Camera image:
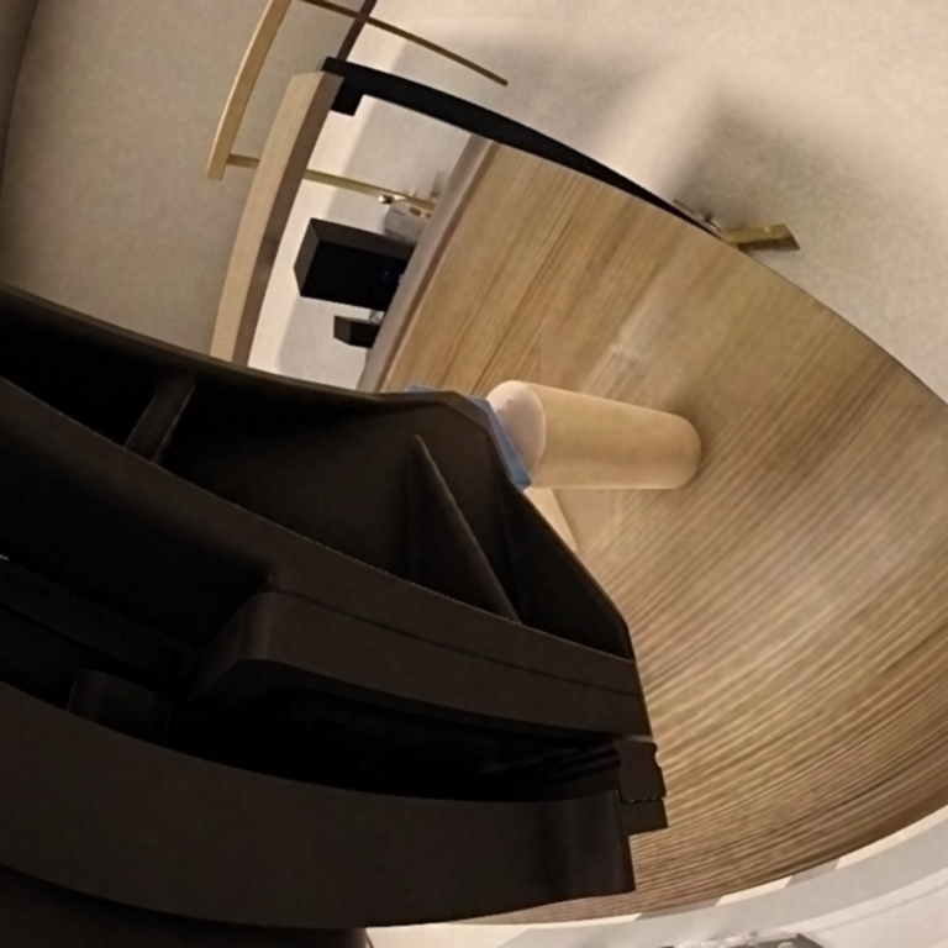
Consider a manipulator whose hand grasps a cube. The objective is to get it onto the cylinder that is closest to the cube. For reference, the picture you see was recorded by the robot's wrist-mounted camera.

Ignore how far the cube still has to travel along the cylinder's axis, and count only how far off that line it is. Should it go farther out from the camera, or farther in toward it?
Farther in toward the camera, 4.4 mm.
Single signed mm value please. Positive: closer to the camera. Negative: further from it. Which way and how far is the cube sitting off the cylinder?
-4.4
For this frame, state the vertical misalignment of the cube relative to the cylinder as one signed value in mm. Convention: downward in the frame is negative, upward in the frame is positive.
-10.5 mm
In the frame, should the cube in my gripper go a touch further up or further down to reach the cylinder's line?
up
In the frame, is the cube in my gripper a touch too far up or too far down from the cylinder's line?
down
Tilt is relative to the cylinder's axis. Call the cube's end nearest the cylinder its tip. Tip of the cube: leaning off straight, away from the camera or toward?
Away
